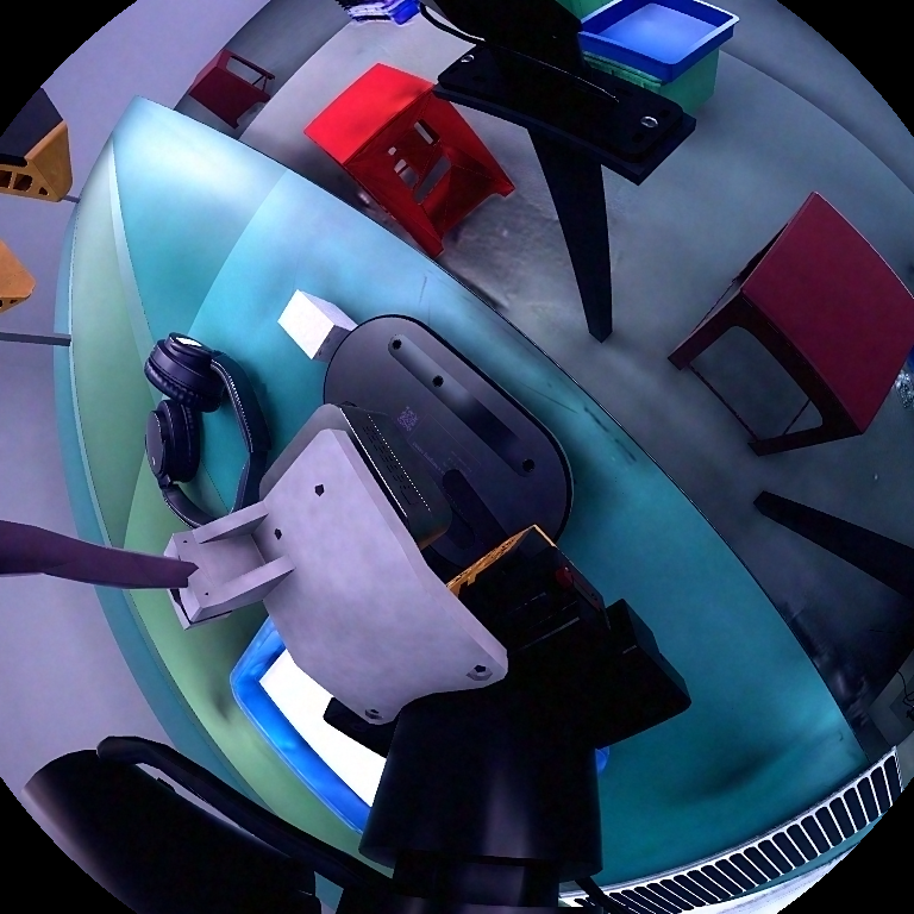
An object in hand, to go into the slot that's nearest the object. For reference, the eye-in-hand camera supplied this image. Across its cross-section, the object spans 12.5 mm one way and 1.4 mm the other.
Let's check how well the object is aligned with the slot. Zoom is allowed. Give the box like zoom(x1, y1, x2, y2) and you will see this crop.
zoom(260, 320, 560, 620)
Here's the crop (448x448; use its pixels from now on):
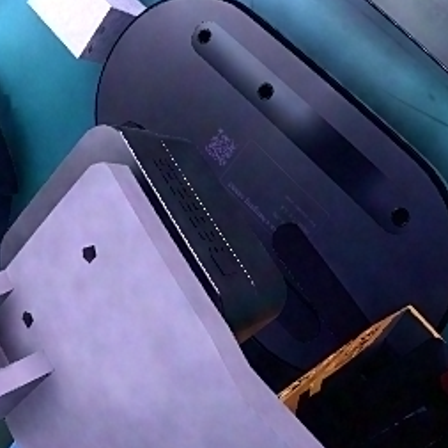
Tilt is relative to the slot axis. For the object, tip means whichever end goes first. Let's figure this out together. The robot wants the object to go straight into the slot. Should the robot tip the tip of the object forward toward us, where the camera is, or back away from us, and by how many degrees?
Back away from us, 3 degrees.
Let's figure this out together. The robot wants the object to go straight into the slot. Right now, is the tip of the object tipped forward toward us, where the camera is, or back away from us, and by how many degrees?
Forward toward us, 3 degrees.
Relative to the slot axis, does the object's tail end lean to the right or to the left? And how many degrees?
9 deg left
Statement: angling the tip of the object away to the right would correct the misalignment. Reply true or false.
false
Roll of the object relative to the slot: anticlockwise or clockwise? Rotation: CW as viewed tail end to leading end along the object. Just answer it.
clockwise
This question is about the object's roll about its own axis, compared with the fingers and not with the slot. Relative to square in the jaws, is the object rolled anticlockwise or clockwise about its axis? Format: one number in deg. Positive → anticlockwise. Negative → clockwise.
-28
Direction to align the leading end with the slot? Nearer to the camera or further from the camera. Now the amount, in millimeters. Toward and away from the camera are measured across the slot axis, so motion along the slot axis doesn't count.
0.2 mm further
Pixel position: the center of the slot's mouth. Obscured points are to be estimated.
[96, 40]
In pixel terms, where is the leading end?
[279, 226]
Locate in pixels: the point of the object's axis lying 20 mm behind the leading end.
[312, 273]
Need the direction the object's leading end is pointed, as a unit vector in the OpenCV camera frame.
[-0.57, -0.79, 0.22]
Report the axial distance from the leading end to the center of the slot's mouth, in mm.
115.9
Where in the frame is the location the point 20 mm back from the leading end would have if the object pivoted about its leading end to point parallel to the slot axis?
[319, 266]
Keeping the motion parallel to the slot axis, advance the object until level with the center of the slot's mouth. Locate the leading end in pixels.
[96, 38]
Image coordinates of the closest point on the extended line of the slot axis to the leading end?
[278, 227]
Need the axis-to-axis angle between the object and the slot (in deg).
10
